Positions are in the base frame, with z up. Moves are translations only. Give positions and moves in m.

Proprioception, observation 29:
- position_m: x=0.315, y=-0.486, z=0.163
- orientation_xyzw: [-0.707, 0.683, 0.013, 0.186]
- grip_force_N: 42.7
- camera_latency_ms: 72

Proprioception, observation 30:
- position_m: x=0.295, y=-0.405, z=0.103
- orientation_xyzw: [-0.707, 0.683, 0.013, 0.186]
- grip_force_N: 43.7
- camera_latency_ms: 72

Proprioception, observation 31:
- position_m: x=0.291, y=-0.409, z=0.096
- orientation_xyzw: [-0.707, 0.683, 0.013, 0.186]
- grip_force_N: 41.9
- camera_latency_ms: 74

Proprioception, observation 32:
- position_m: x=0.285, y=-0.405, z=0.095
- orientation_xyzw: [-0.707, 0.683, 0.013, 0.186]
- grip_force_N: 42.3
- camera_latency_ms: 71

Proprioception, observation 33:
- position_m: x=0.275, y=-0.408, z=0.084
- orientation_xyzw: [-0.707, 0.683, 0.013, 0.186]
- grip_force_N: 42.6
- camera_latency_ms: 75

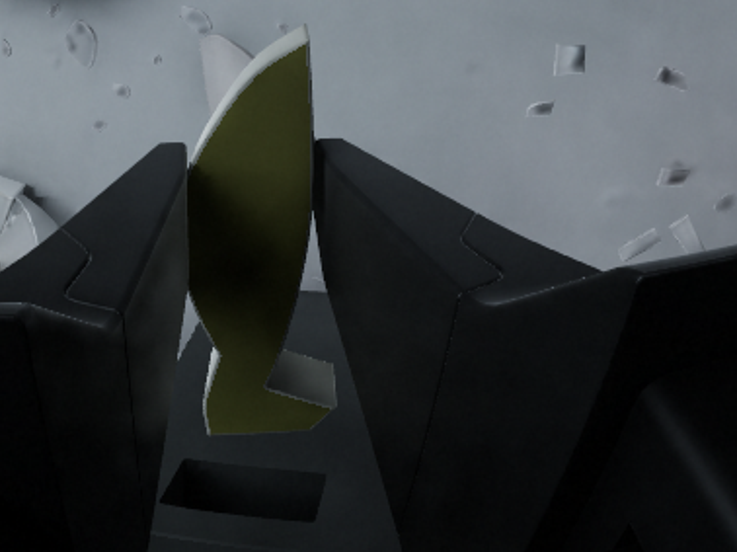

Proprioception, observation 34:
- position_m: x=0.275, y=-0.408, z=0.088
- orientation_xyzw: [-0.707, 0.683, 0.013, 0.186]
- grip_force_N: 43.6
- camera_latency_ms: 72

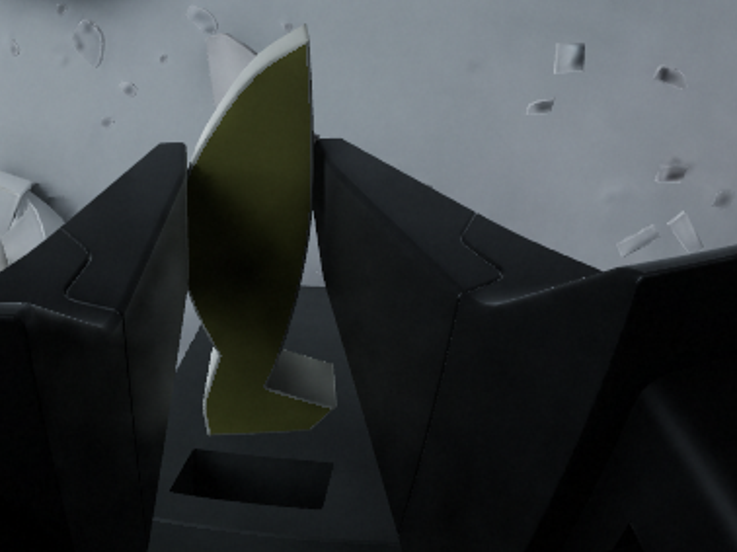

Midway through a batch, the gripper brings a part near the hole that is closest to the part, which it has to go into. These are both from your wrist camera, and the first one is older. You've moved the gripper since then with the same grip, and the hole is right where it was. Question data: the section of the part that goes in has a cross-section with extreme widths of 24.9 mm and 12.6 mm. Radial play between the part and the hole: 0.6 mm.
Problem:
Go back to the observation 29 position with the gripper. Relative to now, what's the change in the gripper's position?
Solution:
x=0.040, y=-0.078, z=0.075
